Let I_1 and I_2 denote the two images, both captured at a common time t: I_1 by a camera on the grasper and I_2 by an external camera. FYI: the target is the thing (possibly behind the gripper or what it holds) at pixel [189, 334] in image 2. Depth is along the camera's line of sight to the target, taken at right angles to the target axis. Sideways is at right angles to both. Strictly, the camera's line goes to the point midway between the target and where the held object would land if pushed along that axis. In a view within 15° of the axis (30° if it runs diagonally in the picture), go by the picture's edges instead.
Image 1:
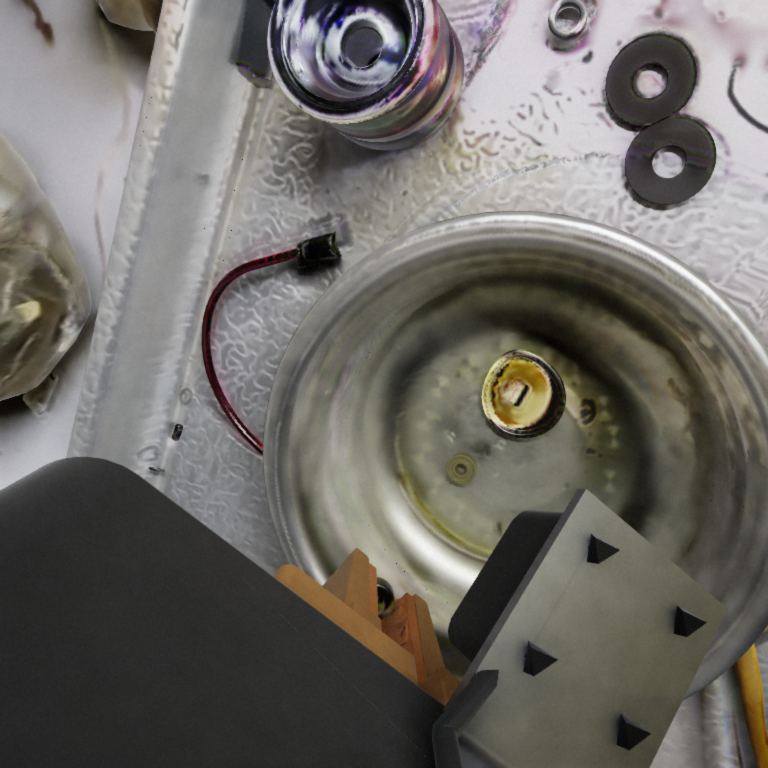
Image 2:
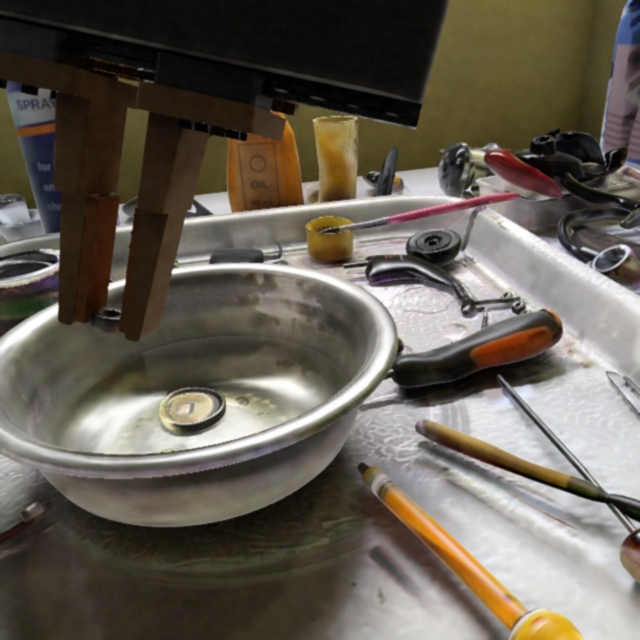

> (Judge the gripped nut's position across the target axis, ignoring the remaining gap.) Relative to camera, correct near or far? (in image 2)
Far
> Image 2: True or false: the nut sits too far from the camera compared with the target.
False
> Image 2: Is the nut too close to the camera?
Yes.
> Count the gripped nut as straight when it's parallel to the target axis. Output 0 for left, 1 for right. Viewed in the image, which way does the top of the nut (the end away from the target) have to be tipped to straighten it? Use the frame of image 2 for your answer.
0
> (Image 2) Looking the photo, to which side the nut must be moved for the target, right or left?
Right
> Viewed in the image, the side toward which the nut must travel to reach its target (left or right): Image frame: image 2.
Right
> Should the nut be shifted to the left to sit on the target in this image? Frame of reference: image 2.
No
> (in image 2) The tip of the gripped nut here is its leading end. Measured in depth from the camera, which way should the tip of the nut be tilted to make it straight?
Away from the camera
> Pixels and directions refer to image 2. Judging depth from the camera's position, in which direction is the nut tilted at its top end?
Away from the camera's position
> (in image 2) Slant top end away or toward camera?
toward
